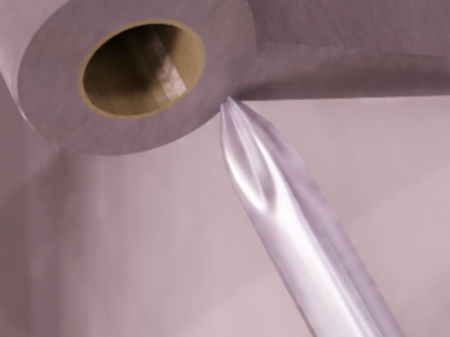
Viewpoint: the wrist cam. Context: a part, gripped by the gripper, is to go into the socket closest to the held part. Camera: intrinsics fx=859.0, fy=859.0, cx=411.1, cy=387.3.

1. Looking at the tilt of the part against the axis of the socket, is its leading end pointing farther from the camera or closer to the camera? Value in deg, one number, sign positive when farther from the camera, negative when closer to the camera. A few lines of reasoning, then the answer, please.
Leading end at [229, 103]
20 mm back along its center line: [346, 312]
If it were straight, that would be at [343, 307]
The difference has a component of 5.6 px farther from the camera
At about 4.88 px/mm, that's 5.6 / 4.88 = 1.1 mm
Its back end leans asin(1.1 / 20) = 3° that way, so its leading end points closer to the camera
=> -3
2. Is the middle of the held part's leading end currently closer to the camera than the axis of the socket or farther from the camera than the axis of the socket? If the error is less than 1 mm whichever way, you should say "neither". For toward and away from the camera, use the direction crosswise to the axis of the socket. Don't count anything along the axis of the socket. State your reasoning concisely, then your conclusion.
Leading end at [229, 103], socket at [143, 71]
Gap along the axis ≈ 0.8 mm
Pushed straight in, it lands at [225, 95]
Its miss has a component of 57.8 px farther from the camera
Scale that way ≈ 8.79 px/mm
Offset = 57.8 / 8.79 = 6.6 mm
=> farther
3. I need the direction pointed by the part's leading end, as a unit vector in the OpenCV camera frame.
[-0.48, -0.85, 0.19]
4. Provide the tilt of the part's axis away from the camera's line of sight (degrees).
57°
